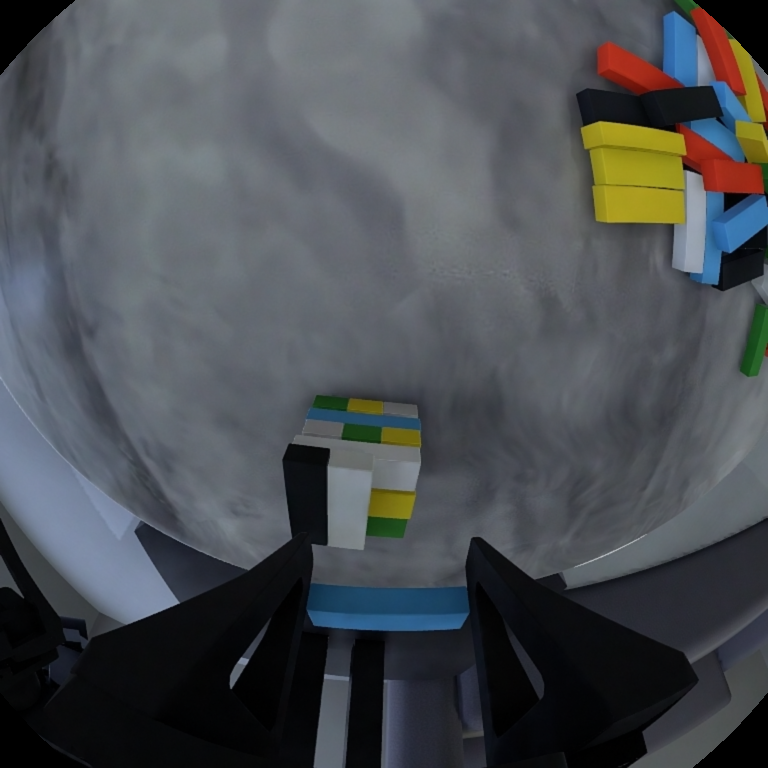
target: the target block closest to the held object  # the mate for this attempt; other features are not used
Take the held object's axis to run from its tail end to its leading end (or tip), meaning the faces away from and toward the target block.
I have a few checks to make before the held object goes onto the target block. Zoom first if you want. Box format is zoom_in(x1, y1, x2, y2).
zoom_in(300, 440, 520, 660)
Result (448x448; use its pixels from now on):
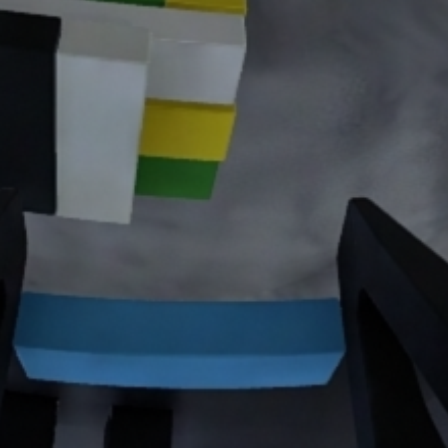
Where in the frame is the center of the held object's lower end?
(179, 319)
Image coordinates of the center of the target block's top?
(184, 136)
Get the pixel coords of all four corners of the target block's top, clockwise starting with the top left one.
(140, 105), (237, 112), (225, 163), (135, 156)
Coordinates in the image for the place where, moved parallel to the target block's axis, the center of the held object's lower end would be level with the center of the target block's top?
(183, 130)
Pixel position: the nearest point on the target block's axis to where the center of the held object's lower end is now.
(181, 324)
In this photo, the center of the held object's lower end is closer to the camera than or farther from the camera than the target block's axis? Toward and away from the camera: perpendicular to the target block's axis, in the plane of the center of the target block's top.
Closer
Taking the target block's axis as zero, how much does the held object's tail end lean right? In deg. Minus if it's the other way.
0
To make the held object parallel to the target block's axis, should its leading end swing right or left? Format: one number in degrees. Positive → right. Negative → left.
0
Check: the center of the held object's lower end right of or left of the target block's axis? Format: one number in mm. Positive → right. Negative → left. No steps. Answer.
0
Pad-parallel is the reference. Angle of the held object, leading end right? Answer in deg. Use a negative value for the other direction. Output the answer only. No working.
0
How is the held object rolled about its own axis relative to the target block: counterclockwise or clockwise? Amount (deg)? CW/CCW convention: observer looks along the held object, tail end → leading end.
Counterclockwise, 4°
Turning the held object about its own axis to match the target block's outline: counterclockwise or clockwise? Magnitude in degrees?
Clockwise, 4°
